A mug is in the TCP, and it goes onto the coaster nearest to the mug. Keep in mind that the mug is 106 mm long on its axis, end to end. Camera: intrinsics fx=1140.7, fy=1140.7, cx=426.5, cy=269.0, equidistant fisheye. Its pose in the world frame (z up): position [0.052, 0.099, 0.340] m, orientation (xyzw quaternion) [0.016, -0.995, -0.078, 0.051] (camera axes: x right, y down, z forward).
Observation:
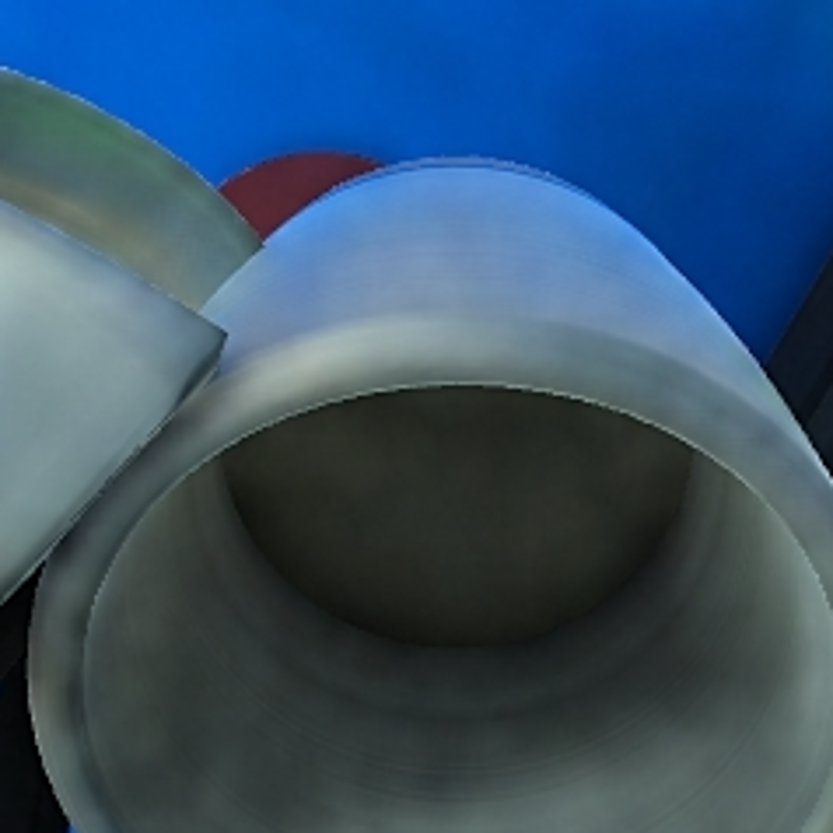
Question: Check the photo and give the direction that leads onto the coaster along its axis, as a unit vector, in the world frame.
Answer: [0.00, 0.00, -1.00]

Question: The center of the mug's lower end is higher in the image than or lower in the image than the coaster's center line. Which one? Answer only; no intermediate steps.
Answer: Higher

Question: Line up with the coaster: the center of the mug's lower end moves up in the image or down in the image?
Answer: Down

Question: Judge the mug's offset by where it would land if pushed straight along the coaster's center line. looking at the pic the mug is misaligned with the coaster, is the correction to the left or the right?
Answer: to the left

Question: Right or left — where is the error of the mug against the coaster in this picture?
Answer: Right

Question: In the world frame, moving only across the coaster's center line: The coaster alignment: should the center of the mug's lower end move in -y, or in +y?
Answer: +y

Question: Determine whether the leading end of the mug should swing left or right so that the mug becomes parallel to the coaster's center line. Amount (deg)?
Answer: Left, 6.0 degrees

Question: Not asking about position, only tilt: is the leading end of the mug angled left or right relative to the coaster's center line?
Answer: Right

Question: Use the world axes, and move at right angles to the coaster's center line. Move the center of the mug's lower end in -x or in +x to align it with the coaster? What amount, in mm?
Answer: +x, 21 mm

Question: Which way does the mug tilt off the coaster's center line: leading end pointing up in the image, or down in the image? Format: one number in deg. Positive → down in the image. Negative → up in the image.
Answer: -1.2

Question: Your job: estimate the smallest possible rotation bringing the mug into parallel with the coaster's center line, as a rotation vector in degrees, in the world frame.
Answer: [1, -6, 0]

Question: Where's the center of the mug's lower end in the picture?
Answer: (456, 400)

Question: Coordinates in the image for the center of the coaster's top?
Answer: (320, 316)

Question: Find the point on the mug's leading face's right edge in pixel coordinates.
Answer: (696, 399)

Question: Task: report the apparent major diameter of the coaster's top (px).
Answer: 327 px

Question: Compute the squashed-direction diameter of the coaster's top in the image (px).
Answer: 318 px

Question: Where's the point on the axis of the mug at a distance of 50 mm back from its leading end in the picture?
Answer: (464, 518)

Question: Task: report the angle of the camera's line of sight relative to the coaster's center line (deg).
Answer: 11.4 degrees

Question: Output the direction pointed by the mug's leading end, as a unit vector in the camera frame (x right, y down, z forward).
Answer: [0.00, -0.18, 0.98]

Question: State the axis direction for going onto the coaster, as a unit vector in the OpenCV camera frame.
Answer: [-0.10, -0.16, 0.98]

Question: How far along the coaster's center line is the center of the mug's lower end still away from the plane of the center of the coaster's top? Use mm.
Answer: Unclear from nearly end-on: roughly 110 to 142 mm. A look from the side would settle it.

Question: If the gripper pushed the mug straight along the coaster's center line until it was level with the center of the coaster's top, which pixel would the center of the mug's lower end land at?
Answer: (399, 278)
